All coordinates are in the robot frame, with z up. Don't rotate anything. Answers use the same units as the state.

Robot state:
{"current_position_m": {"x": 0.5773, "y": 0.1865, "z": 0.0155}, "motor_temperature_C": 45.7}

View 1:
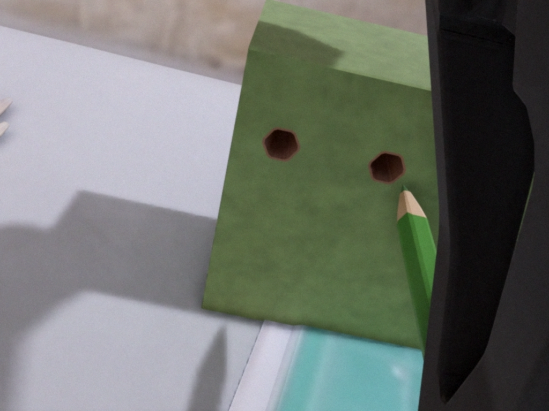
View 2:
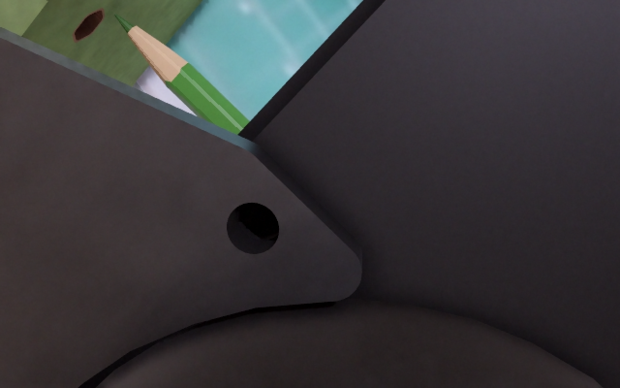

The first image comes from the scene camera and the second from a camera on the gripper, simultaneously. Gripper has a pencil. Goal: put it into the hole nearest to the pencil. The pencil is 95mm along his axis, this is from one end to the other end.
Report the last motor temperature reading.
45.7 C
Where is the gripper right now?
{"x": 0.5773, "y": 0.1865, "z": 0.0155}
